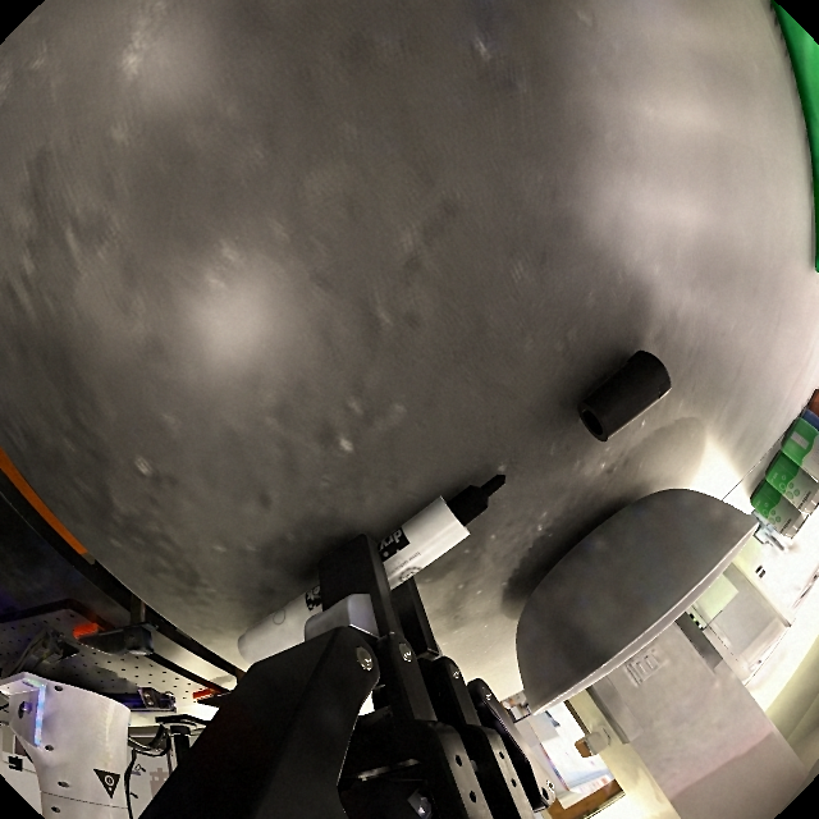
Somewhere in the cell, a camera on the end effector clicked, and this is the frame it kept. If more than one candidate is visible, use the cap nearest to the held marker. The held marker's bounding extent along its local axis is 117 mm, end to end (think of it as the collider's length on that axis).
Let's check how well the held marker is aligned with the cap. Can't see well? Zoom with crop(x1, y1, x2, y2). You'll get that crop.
crop(400, 350, 680, 630)
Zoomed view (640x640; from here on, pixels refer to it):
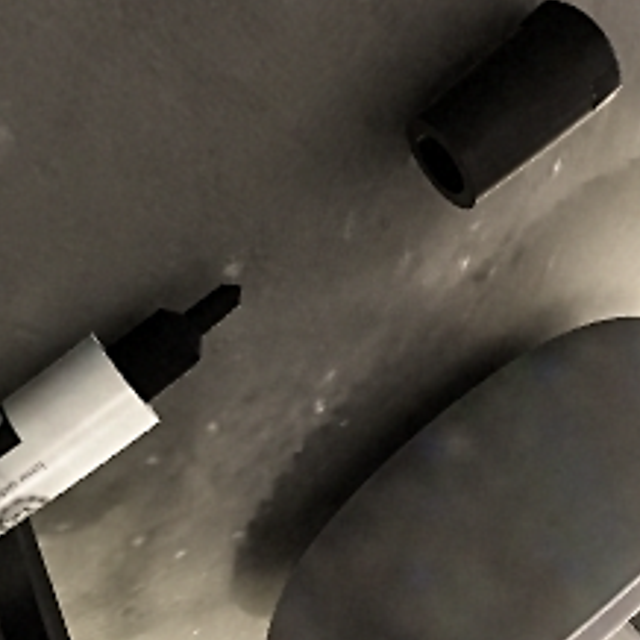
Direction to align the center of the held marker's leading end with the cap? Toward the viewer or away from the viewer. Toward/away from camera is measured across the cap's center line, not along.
toward
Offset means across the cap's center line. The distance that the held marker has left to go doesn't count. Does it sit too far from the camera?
Yes.
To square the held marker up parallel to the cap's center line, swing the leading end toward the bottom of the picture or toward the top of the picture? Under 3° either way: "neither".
down
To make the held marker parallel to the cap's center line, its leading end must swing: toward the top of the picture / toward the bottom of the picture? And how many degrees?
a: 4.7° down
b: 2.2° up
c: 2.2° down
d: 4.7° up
a
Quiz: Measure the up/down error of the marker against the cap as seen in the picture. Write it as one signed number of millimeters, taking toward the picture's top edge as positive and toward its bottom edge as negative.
+2.9 mm
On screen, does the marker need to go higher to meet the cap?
No
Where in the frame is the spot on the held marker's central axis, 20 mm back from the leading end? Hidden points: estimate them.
(131, 373)
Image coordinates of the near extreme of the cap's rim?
(451, 156)
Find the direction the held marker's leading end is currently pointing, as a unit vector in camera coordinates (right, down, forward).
[0.79, -0.61, 0.03]
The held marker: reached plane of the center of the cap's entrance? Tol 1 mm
no
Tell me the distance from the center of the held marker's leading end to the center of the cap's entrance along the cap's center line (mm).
34.2 mm
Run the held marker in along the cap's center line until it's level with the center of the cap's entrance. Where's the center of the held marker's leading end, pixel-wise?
(425, 151)
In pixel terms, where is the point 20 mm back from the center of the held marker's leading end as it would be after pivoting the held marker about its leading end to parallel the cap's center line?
(124, 363)
